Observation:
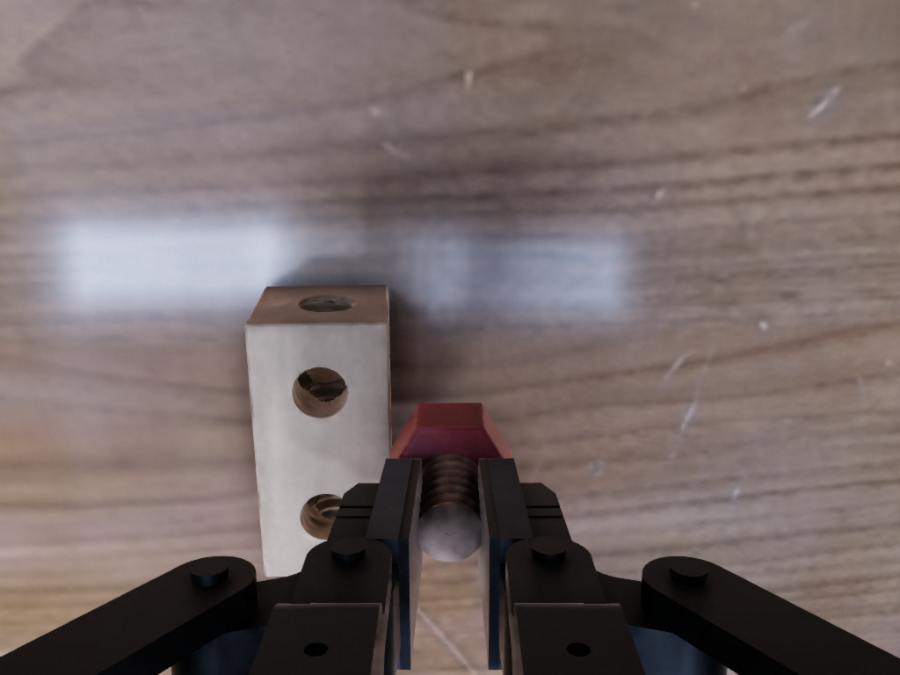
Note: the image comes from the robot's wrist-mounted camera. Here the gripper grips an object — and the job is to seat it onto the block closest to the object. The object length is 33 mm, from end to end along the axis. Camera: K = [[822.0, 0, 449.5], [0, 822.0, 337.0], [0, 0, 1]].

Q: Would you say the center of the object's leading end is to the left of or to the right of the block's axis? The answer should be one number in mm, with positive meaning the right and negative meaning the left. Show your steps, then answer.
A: Leading end at (450, 448), block at (323, 456)
Gap along the axis ≈ 2.2 mm
Pushed straight on, it lands at (449, 444)
Its miss has a component of 126.1 px to the right
Scale that way ≈ 4.61 px/mm
Offset = 126.1 / 4.61 = 27.4 mm
Final answer: 27.4
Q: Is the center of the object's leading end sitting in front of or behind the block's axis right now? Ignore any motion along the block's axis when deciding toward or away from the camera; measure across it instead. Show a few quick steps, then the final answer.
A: Leading end at (450, 448), block at (323, 456)
Gap along the axis ≈ 2.2 mm
Pushed straight on, it lands at (449, 444)
Its miss has a component of 11.3 px toward the viewer
Scale that way ≈ 4.14 px/mm
Offset = 11.3 / 4.14 = 2.7 mm
Final answer: in front
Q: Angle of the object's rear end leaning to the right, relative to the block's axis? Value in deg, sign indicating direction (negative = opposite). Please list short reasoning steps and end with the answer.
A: Leading end at (450, 448)
30 mm back along its center line: (449, 528)
If it were straight, that would be at (462, 523)
The difference has a component of 12.2 px to the left
At about 5.49 px/mm, that's 12.2 / 5.49 = 2.2 mm
Its rear end leans asin(2.2 / 30) = 4° that way, so its leading end points to the right
Final answer: -4
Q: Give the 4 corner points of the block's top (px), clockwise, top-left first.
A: (243, 324), (389, 321), (394, 574), (263, 579)
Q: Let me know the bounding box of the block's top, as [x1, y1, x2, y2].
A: [243, 321, 394, 579]
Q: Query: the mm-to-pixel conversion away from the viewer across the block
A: 4.1
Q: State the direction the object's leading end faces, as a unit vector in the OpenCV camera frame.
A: [0.00, -0.35, 0.94]
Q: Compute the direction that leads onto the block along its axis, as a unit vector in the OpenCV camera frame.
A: [-0.07, -0.32, 0.94]
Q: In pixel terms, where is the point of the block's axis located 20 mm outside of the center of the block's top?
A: (315, 504)
